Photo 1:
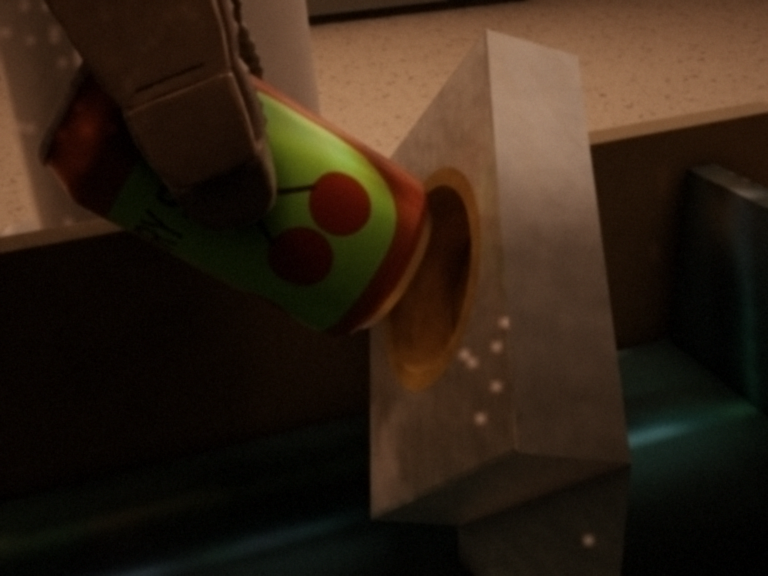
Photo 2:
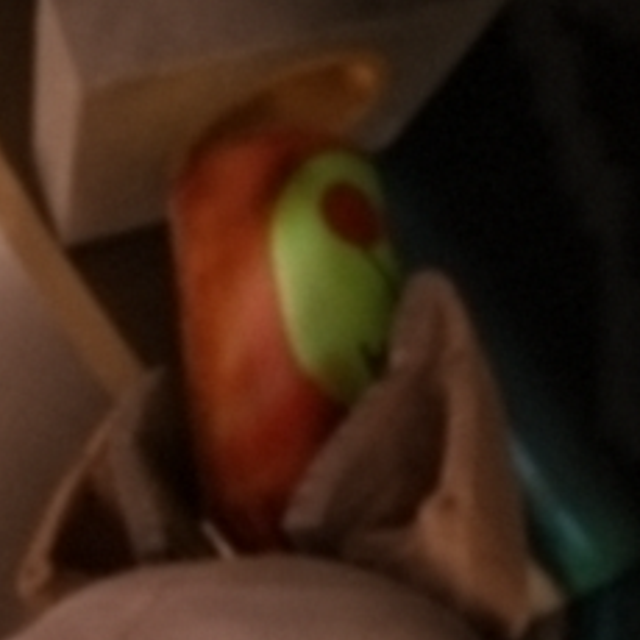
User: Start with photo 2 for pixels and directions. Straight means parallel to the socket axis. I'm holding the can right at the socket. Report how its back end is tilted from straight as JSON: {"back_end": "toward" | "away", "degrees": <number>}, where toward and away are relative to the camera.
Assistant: {"back_end": "toward", "degrees": 14}

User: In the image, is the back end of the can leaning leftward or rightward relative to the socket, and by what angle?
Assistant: Leftward, 13°

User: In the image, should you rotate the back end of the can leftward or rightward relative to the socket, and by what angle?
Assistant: Rightward, 13°

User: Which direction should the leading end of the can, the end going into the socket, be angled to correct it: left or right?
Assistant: left

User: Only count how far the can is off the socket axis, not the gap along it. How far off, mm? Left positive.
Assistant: 10.0 mm

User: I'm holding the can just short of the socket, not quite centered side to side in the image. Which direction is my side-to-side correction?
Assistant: Rightward.

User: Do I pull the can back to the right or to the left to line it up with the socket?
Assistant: right

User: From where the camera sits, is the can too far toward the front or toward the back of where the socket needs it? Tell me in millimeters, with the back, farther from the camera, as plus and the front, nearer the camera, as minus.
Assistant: +5.2 mm

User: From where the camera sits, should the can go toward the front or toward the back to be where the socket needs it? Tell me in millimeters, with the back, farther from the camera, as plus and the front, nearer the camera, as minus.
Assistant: -5.2 mm

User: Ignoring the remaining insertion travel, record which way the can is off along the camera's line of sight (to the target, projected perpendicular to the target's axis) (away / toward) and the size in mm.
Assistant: Away, 5.2 mm
